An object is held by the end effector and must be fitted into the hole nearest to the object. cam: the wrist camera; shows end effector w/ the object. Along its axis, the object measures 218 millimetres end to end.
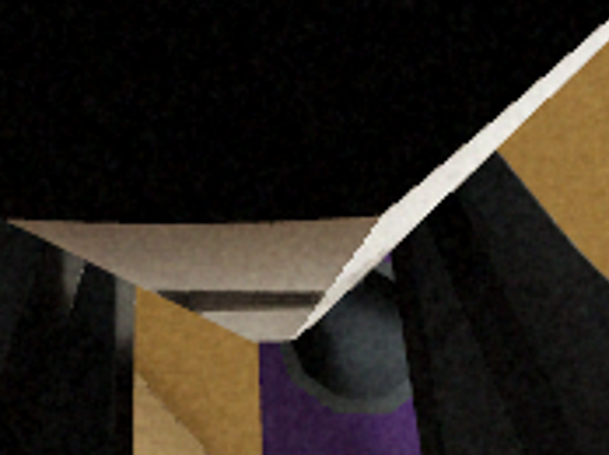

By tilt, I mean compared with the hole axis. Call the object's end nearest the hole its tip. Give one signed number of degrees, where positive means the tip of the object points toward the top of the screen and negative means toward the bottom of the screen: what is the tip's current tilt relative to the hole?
7.1

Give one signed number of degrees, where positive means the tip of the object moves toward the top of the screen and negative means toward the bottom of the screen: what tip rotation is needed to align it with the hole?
-7.1

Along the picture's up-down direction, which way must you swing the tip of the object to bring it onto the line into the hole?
Downward

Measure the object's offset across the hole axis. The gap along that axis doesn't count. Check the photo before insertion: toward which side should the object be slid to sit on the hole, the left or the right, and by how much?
The right, 23 mm

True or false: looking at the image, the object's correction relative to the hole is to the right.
True

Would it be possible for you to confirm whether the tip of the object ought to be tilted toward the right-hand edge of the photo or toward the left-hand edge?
It ought to be tilted toward the right-hand edge.

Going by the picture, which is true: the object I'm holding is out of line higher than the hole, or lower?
higher

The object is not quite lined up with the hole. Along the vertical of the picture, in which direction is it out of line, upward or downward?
Upward

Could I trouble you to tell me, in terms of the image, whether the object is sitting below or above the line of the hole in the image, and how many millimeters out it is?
Above, 14 mm
